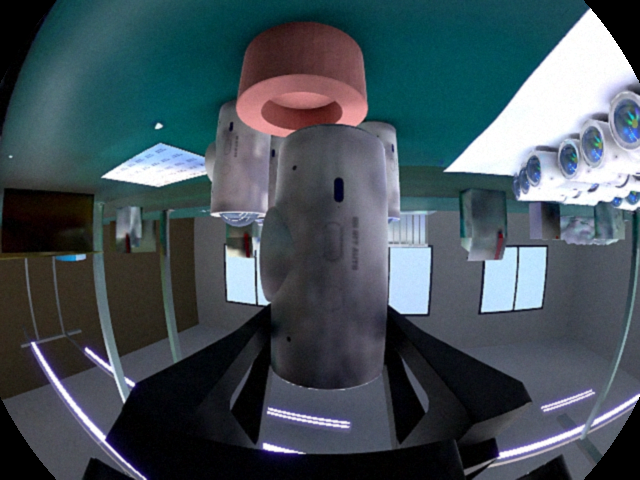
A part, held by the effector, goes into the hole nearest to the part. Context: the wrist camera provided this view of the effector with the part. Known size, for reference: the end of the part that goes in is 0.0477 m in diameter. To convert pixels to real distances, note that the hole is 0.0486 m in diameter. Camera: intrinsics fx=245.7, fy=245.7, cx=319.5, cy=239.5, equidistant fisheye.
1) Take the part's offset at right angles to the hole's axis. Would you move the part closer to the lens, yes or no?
No

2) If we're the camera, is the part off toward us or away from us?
toward us

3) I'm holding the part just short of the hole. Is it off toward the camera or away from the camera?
It's off toward the camera.

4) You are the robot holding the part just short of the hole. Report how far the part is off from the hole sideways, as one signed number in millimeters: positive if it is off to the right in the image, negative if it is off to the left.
+15.9 mm

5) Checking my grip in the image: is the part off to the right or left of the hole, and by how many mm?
Right, 15.9 mm

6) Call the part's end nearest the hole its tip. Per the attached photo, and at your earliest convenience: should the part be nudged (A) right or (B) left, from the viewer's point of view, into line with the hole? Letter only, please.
B

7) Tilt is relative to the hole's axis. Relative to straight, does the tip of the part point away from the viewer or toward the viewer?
away

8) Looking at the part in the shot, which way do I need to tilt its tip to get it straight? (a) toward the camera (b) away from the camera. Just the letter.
a
